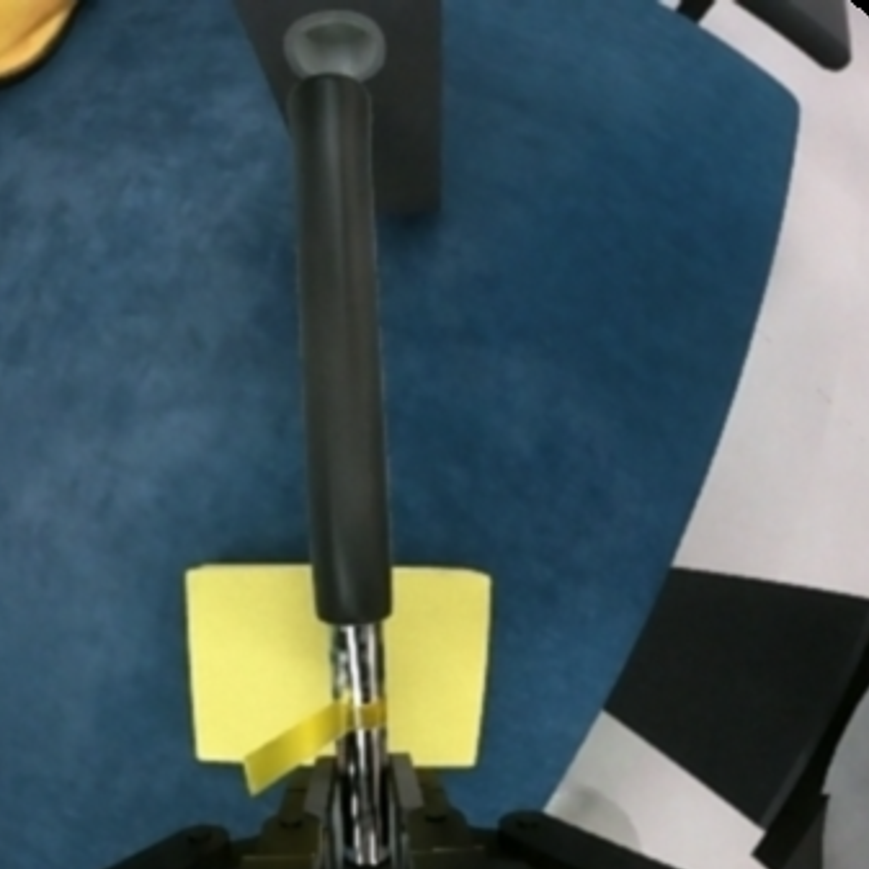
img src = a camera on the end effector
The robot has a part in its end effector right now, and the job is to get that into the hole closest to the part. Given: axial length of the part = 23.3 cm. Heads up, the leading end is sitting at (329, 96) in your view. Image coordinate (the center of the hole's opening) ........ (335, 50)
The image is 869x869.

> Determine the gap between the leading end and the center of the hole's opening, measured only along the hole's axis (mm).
19.4
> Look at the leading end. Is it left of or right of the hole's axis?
left
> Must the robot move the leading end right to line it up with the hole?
yes
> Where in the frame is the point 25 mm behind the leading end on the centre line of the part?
(332, 173)
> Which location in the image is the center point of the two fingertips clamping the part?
(364, 796)
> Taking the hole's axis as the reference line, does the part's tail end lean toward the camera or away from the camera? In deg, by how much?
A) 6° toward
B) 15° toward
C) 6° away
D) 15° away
C
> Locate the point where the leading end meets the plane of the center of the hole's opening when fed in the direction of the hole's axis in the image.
(327, 51)
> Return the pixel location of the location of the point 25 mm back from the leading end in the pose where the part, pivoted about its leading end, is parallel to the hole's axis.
(331, 168)
